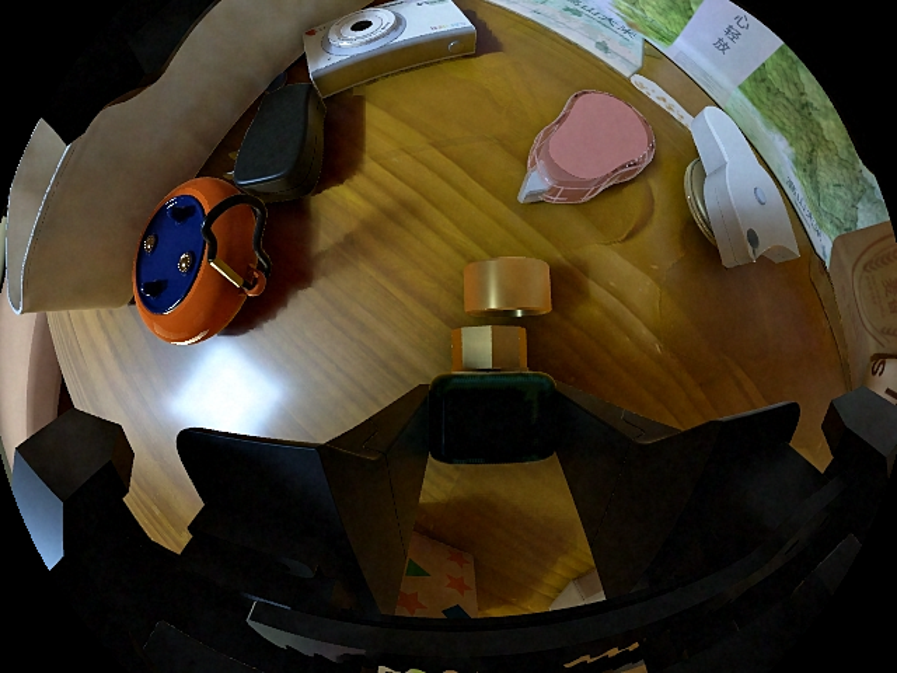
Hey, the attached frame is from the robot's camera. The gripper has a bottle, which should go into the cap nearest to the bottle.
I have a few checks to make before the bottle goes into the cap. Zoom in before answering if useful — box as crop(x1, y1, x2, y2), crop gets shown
crop(370, 230, 620, 480)
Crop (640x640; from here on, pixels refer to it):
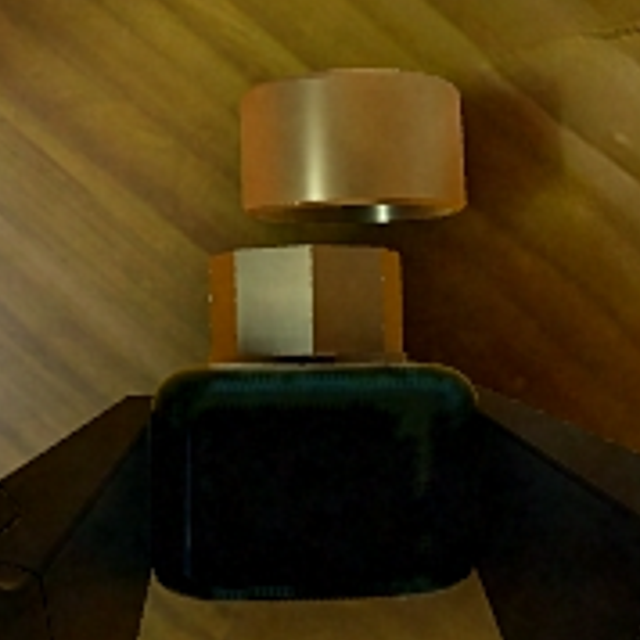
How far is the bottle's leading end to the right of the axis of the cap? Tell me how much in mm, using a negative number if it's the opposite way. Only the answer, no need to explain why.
-6.8
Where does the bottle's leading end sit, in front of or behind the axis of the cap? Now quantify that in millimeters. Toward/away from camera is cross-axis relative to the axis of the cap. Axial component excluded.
Can't tell exactly from this view: somewhere between 20.0 mm in front and 3.0 mm behind. I'd look again from closer, or from another side.
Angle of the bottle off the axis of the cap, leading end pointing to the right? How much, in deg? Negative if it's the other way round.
0
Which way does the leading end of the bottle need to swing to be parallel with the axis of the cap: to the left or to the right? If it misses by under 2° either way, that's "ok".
ok
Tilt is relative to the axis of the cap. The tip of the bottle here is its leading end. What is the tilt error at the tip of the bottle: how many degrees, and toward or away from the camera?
5° away from the camera
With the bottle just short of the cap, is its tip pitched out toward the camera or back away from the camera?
Back away from the camera
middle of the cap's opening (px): (354, 214)
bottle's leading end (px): (305, 252)
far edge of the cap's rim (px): (352, 222)
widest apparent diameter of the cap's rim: 197 px
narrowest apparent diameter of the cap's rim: 17 px
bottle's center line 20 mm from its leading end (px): (307, 403)
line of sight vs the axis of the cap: 85°
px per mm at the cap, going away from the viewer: 0.7
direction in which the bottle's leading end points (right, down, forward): [0.00, -0.99, 0.10]
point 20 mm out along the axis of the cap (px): (357, 361)
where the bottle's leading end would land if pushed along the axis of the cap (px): (304, 214)
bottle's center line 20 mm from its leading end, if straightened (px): (307, 402)
